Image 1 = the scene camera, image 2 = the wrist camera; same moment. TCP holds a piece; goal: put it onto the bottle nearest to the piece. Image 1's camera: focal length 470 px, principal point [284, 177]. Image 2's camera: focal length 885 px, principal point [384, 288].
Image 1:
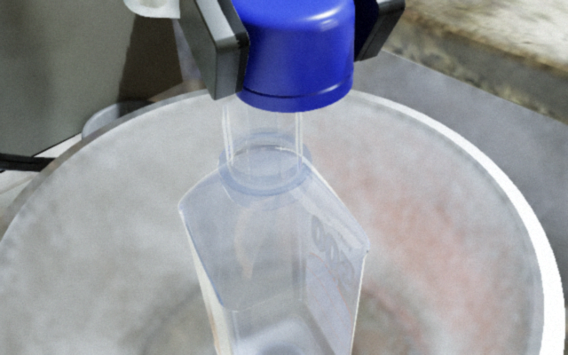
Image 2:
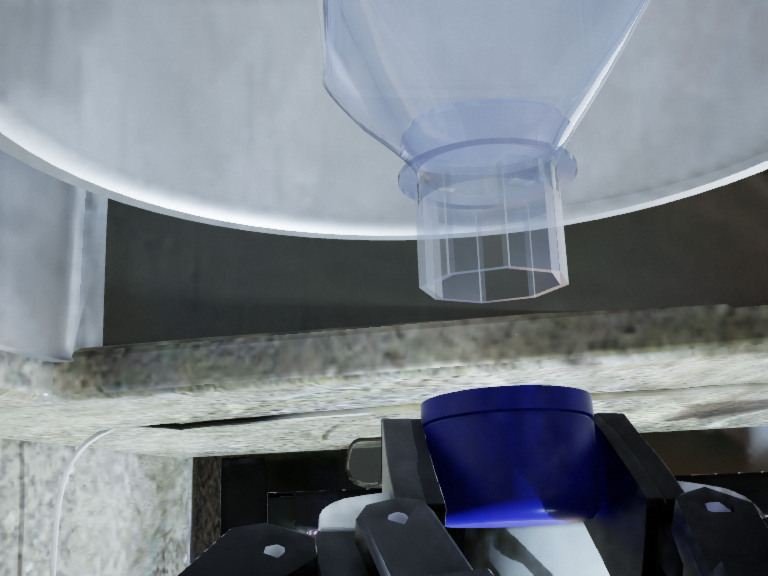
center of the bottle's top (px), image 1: [262, 112]
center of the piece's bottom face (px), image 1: [292, 80]
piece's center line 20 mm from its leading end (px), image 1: [289, 4]
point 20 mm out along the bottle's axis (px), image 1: [257, 53]
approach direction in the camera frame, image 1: [0.03, 0.73, 0.68]
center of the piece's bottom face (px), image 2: [505, 402]
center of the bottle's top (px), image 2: [494, 286]
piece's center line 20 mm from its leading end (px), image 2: [513, 512]
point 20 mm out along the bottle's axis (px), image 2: [502, 401]
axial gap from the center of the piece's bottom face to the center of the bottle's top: 18 mm
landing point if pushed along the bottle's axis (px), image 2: [498, 306]
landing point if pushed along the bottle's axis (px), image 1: [293, 135]
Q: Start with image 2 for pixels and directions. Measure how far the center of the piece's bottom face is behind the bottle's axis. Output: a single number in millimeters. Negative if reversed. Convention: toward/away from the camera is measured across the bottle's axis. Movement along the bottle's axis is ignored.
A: 15
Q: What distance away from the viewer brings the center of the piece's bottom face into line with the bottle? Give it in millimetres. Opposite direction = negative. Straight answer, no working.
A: -15
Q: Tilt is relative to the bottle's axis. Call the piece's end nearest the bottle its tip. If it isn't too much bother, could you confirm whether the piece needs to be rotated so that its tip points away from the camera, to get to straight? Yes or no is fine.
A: No
